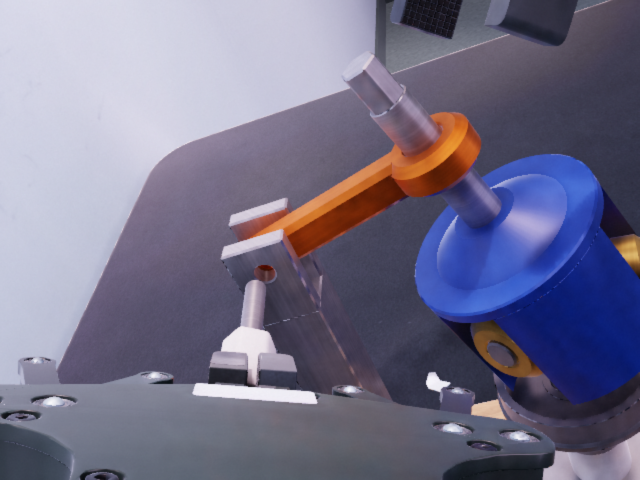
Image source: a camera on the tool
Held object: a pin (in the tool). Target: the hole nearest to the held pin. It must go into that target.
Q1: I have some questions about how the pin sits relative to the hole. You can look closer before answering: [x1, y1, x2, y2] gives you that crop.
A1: [160, 200, 320, 360]
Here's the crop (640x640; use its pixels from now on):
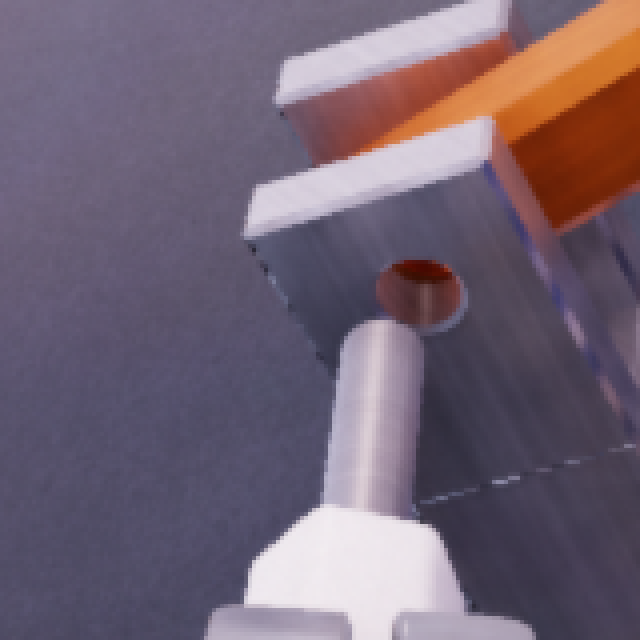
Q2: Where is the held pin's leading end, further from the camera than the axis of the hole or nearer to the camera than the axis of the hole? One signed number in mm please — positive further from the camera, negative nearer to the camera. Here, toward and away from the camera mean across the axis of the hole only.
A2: -0.1
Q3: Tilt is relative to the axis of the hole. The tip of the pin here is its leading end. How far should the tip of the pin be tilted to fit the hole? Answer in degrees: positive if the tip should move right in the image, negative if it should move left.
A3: +2°
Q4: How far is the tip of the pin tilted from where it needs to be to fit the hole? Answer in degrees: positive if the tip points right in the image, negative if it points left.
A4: -2°
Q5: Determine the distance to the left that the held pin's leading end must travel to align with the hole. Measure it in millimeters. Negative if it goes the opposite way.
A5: -1.9
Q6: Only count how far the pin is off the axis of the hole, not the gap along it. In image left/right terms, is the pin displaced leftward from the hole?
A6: Yes
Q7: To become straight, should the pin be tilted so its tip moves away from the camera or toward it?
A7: It should be tilted so its tip moves toward the camera.
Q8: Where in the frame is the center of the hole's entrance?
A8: (418, 295)
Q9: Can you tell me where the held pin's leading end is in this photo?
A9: (383, 347)
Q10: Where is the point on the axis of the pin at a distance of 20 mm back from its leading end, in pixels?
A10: (366, 510)
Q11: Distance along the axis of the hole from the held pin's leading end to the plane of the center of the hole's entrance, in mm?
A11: 6.4 mm
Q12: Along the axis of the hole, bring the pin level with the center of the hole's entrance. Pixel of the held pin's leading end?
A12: (394, 290)
